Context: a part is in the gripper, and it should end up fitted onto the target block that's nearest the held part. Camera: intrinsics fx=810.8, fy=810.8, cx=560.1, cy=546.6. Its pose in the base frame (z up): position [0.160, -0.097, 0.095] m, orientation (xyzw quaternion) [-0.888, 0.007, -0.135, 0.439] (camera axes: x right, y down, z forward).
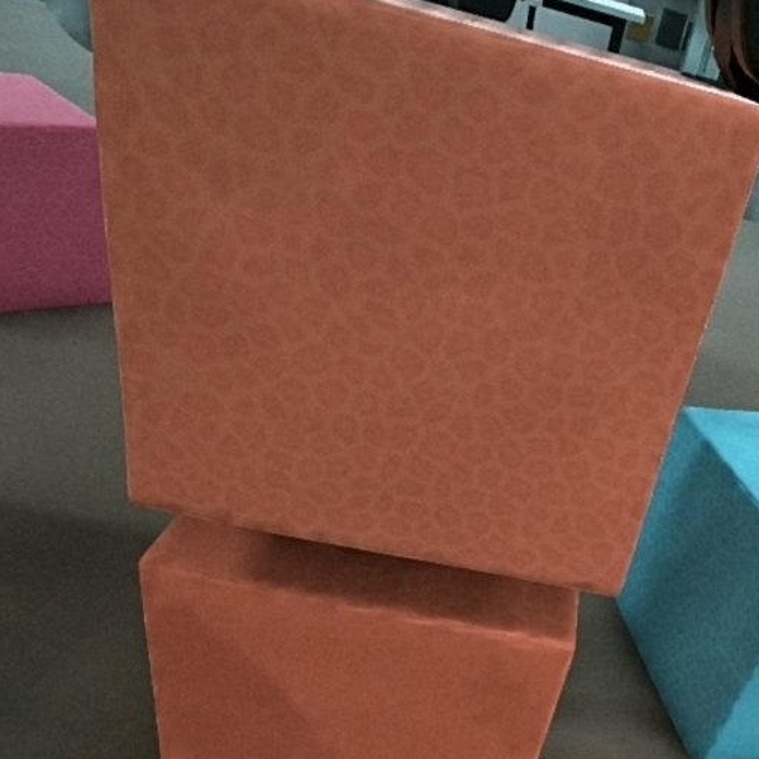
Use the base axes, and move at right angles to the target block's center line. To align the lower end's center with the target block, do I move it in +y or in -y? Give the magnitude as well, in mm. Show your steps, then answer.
Move right ≈ 0.9 mm, along [1.00, -0.07, 0.00]
Move away from the camera ≈ 4.9 mm, along [0.07, 1.00, 0.00]
y: 0.9 × -0.07 + 4.9 × 1.0 = 4.8 mm
=> 4.8 mm +y
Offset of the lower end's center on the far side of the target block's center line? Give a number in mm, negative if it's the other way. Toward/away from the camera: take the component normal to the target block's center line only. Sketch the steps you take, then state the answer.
Lower end at [411, 451], target block at [412, 485]
Gap along the axis ≈ 9.3 mm
Pushed straight on, it lands at [404, 500]
Its miss has a component of 16.6 px toward the camera
Scale that way ≈ 3.4 px/mm
Offset = 16.6 / 3.4 = 4.9 mm
=> -4.9
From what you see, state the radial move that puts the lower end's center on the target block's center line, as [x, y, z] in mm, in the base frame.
[1.2, 4.8, 0.0]
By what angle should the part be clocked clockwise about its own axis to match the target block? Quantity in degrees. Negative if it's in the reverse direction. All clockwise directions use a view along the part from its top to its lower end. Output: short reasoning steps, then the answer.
Across its lower end, its midline runs from [205, 411] to [603, 489]
Matched to the target block, that would run from [211, 405] to [603, 496]
So it's rolled about 5° counterclockwise
=> 5
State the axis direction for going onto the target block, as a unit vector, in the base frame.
[0.00, 0.00, -1.00]
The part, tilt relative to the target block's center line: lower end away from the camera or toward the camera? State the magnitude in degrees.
3 degrees toward
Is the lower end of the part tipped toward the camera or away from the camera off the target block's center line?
toward
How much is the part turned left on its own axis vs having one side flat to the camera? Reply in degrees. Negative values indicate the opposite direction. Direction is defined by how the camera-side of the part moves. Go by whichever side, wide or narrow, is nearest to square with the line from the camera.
3
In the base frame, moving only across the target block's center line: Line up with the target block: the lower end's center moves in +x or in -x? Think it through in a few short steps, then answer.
Move right ≈ 0.9 mm, along [1.00, -0.07, 0.00]
Move away from the camera ≈ 4.9 mm, along [0.07, 1.00, 0.00]
x: 0.9 × 1.0 + 4.9 × 0.07 = 1.2 mm
=> +x
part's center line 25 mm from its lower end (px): [435, 294]
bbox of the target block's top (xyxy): [137, 365, 592, 654]
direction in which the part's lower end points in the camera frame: [-0.23, 0.82, 0.53]
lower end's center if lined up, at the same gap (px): [419, 437]
